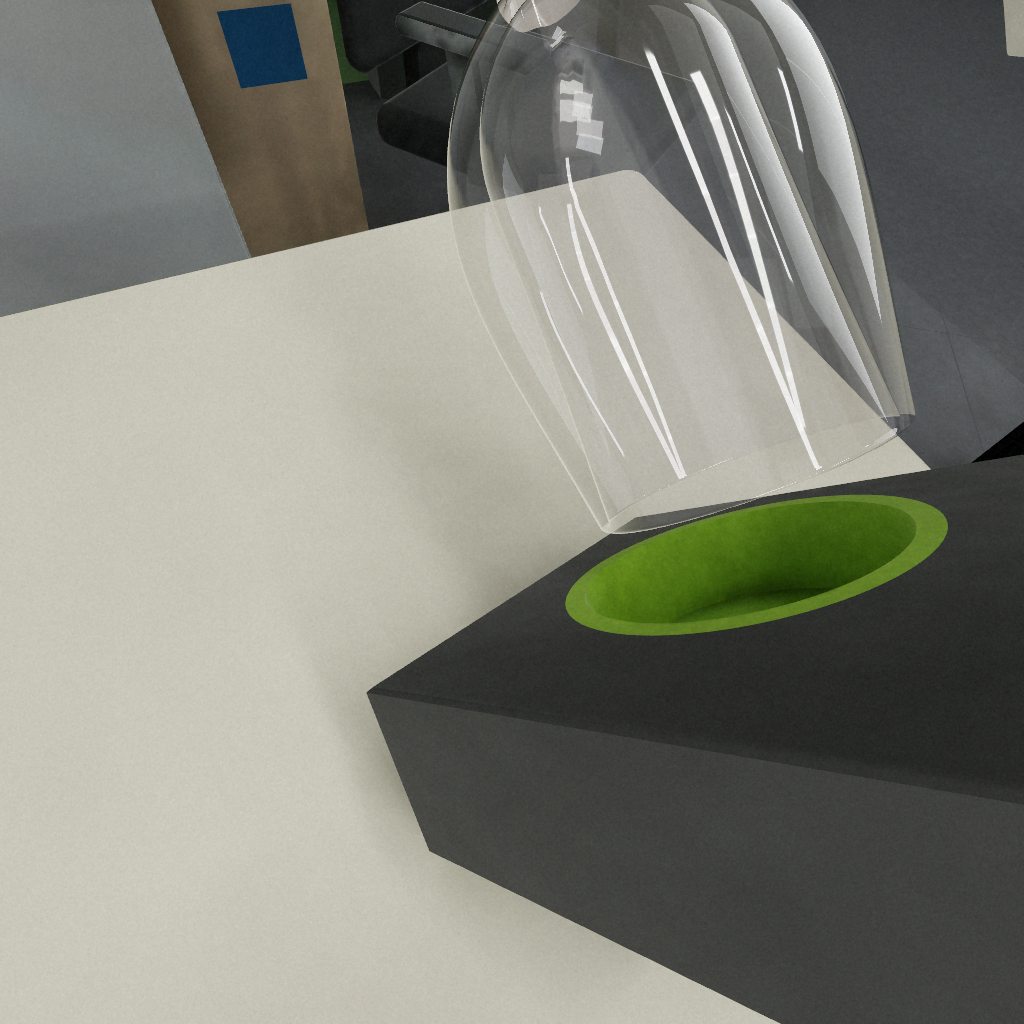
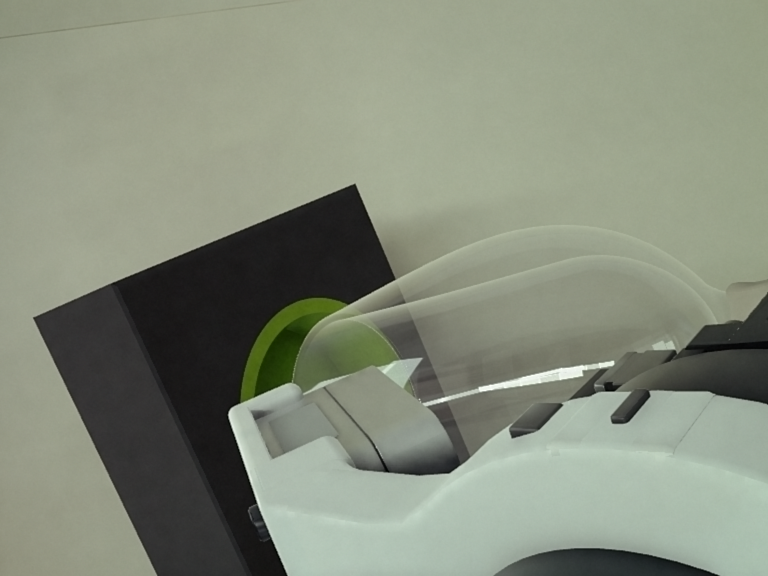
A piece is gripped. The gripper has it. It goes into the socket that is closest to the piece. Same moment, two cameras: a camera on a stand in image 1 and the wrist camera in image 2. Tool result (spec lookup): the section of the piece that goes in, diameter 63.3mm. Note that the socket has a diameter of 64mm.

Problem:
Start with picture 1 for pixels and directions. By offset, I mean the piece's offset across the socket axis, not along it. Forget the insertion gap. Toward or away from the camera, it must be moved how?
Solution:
Away from the camera
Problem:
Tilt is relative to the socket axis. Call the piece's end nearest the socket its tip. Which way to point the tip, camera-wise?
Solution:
Away from the camera.
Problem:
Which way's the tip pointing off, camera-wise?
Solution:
Toward the camera.
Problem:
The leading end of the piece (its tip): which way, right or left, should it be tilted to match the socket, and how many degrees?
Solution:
Left, 5.2°
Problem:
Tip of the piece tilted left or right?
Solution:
Right
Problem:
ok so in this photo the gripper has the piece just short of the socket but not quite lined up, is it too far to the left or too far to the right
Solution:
too far to the right
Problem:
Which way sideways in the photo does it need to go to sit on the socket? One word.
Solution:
left
